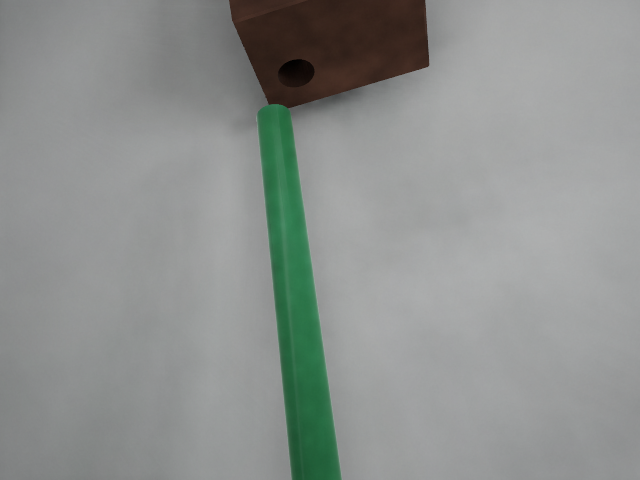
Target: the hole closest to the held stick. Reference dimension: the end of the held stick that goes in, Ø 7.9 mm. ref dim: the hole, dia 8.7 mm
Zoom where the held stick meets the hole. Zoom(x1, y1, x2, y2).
zoom(160, 20, 370, 230)
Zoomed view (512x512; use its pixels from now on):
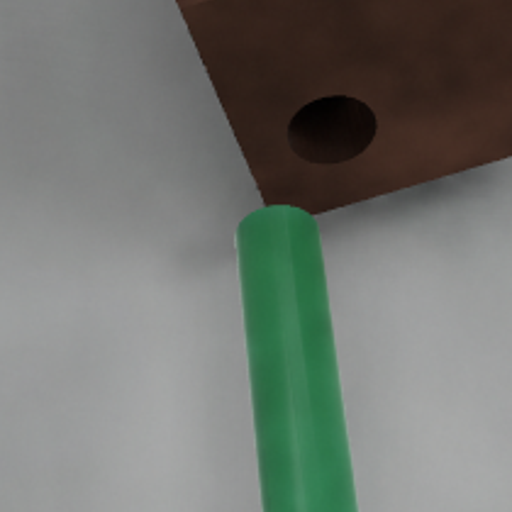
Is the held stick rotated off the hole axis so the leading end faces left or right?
Right
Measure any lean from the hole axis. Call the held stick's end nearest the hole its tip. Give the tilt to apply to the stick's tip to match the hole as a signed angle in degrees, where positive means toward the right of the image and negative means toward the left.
-3°
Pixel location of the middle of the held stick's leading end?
(277, 236)
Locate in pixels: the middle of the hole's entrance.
(332, 131)
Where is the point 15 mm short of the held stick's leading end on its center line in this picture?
(293, 365)
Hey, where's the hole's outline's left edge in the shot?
(287, 140)
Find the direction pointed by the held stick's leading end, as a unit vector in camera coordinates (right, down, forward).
[-0.13, -0.85, 0.51]
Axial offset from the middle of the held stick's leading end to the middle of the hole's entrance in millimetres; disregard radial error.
12.3 mm
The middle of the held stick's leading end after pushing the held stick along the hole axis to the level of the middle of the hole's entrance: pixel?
(259, 141)
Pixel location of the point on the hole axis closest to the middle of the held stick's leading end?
(353, 224)
